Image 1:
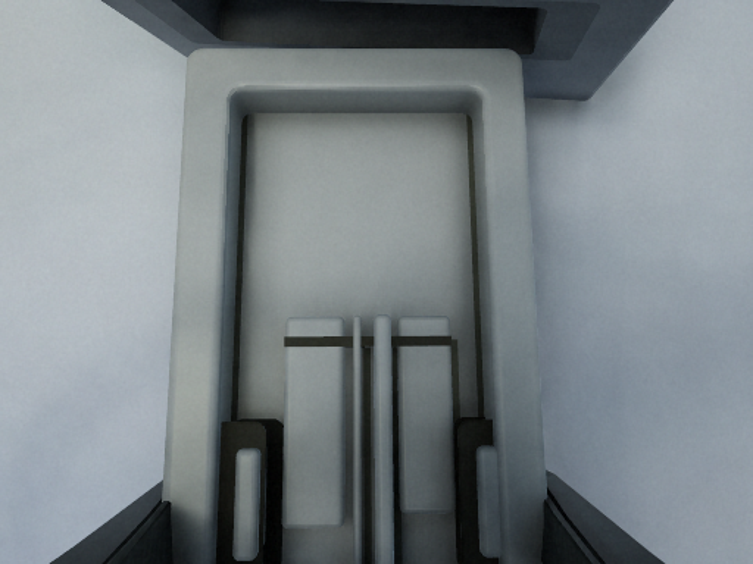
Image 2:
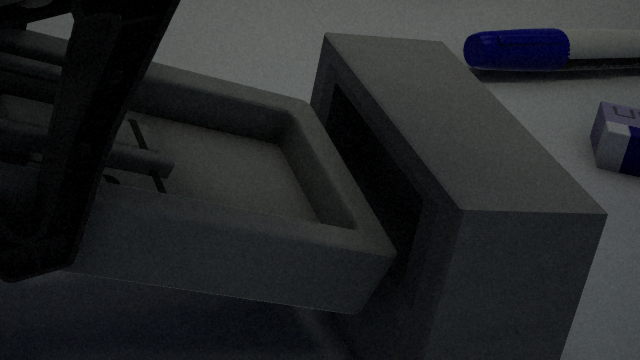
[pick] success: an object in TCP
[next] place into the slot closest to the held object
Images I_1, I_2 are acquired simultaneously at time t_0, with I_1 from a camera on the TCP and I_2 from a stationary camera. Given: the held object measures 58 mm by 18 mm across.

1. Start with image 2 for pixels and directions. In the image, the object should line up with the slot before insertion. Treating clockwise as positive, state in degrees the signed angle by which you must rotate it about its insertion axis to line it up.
-9°
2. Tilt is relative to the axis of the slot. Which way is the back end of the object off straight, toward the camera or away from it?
Toward the camera, by 14°.
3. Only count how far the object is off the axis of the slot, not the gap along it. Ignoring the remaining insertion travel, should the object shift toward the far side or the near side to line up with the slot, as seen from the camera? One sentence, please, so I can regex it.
It should shift toward the near side.
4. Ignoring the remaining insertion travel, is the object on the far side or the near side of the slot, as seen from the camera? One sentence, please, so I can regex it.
It is on the far side.
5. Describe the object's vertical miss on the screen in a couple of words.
Too far down
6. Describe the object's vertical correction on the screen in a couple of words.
Move it up
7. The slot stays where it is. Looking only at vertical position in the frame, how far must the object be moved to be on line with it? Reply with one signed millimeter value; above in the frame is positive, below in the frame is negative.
+6.6 mm
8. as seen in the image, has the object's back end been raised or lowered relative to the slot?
it's been raised.
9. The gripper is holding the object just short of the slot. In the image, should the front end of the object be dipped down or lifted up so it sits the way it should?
up
